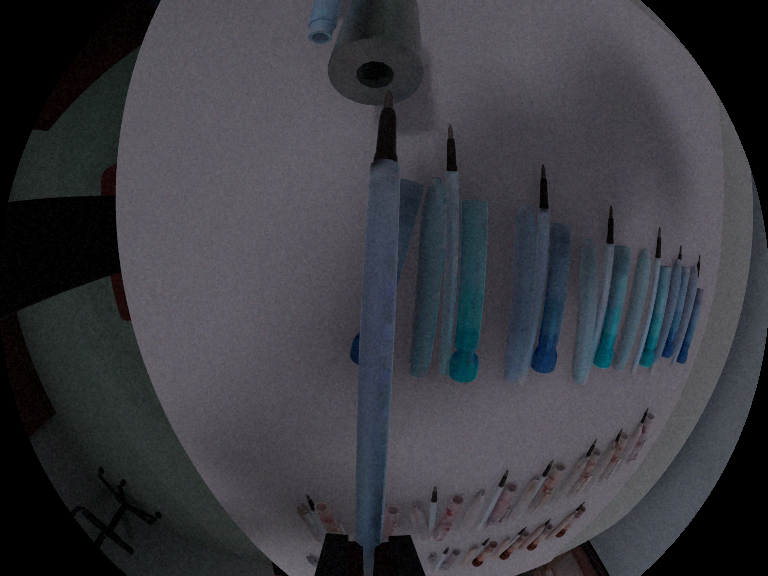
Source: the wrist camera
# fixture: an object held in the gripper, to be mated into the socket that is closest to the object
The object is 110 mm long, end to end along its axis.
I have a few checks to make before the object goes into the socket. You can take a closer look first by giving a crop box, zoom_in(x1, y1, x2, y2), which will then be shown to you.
zoom_in(300, 20, 480, 200)
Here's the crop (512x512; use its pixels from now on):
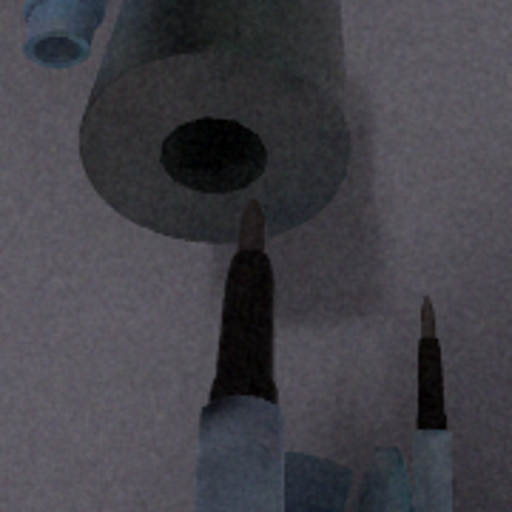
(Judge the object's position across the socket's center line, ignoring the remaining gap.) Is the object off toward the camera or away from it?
toward
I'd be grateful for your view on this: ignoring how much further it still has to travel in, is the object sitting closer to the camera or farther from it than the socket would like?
closer
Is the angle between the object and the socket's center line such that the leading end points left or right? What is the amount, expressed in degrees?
0°
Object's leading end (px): [254, 201]
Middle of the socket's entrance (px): [213, 157]
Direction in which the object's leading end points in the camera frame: [0.05, -0.99, 0.10]
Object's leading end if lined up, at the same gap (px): [206, 217]
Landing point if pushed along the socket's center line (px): [258, 141]
